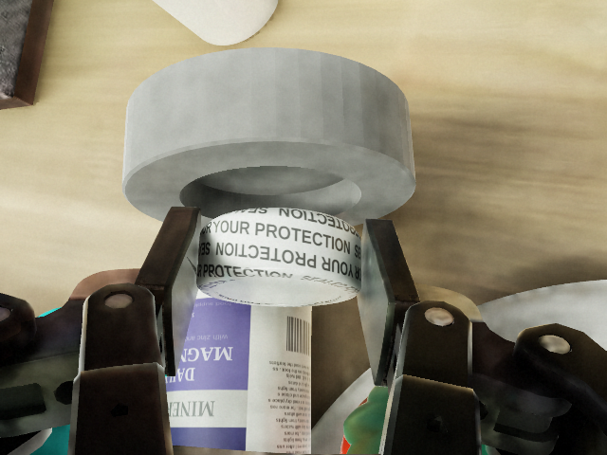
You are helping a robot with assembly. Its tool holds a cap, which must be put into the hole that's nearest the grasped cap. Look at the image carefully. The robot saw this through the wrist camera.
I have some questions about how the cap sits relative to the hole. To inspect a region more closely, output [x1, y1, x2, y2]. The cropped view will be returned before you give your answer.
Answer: [130, 70, 500, 440]
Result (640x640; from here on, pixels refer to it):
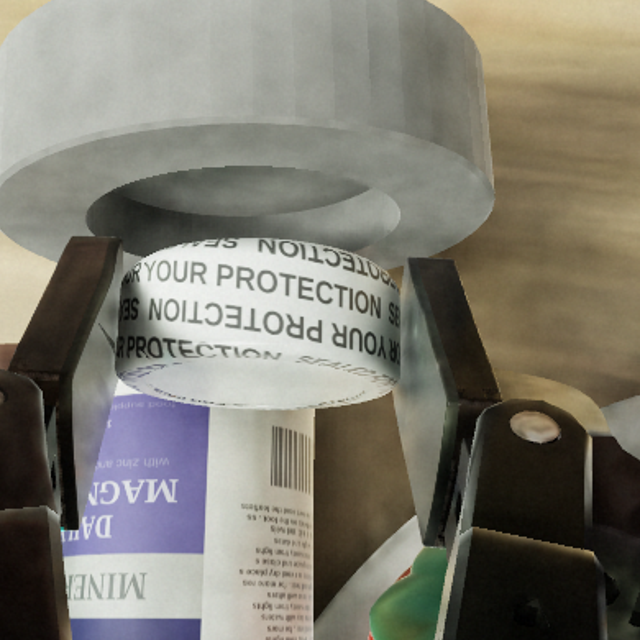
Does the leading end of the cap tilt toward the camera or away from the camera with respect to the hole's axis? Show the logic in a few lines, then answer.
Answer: Leading end at (261, 281)
10 mm back along its center line: (259, 348)
If it were straight, that would be at (262, 349)
The difference has a component of 0.6 px toward the camera
At about 1.4 px/mm, that's 0.6 / 1.4 = 0.4 mm
Its rear end leans asin(0.4 / 10) = 2° that way, so its leading end points away from the camera
Answer: Away
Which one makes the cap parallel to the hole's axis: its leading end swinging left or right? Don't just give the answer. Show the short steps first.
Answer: Leading end at (261, 281)
10 mm back along its center line: (259, 348)
If it were straight, that would be at (262, 349)
The difference has a component of 3.8 px left
At about 7.1 px/mm, that's 3.8 / 7.1 = 0.5 mm
Its rear end leans asin(0.5 / 10) = 3° that way, so its leading end points right
Answer: Left
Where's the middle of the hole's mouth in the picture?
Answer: (244, 224)
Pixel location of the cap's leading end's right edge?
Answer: (396, 285)
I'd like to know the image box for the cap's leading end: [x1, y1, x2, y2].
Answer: [124, 233, 397, 317]
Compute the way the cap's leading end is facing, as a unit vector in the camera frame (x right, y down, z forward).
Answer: [0.02, -0.95, 0.32]
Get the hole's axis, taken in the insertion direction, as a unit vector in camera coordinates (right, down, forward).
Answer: [-0.03, -0.96, 0.27]
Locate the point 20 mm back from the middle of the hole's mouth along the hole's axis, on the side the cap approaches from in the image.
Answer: (246, 358)
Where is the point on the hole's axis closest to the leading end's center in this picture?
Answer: (245, 282)
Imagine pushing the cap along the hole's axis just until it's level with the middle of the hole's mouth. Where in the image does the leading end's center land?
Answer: (260, 223)
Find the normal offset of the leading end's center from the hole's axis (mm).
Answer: 2.3 mm
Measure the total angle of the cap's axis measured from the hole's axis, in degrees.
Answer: 4 degrees
